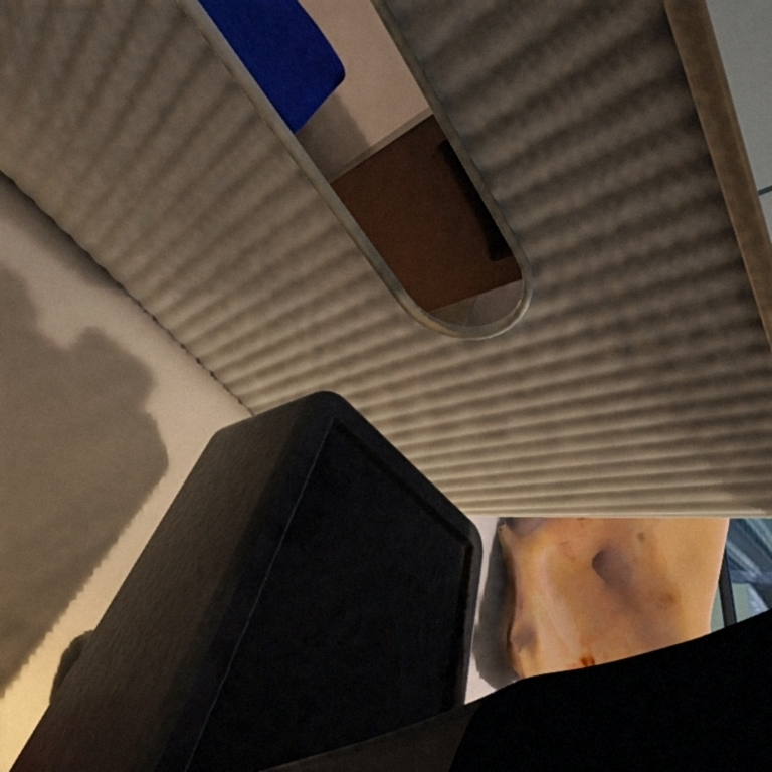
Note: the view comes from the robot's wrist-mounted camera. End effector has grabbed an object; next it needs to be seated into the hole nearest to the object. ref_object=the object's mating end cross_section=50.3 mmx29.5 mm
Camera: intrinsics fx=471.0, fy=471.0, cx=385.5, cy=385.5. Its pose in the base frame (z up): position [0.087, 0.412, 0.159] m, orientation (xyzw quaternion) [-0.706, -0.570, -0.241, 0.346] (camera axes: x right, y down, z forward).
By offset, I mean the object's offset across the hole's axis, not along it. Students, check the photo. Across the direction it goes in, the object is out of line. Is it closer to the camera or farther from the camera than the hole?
Closer

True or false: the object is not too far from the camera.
True

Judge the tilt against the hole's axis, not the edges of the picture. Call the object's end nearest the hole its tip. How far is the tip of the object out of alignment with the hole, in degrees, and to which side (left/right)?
7 degrees, left

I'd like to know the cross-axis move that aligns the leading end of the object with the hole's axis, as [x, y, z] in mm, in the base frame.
[2.6, 2.0, -5.9]

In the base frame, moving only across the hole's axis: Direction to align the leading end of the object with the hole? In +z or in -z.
-z

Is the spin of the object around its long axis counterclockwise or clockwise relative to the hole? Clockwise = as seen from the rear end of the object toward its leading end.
counterclockwise

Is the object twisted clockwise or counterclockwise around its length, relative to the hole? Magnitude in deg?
2 degrees counterclockwise

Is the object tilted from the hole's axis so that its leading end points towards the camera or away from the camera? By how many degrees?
0 degrees

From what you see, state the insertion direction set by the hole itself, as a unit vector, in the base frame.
[-0.61, 0.79, 0.00]
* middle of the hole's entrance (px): (498, 192)
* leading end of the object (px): (360, 476)
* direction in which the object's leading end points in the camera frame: [0.25, -0.73, 0.64]
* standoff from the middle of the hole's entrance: 146.0 mm
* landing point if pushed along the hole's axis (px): (507, 177)
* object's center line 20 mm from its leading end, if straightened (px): (313, 571)
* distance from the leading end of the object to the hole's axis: 6.8 mm
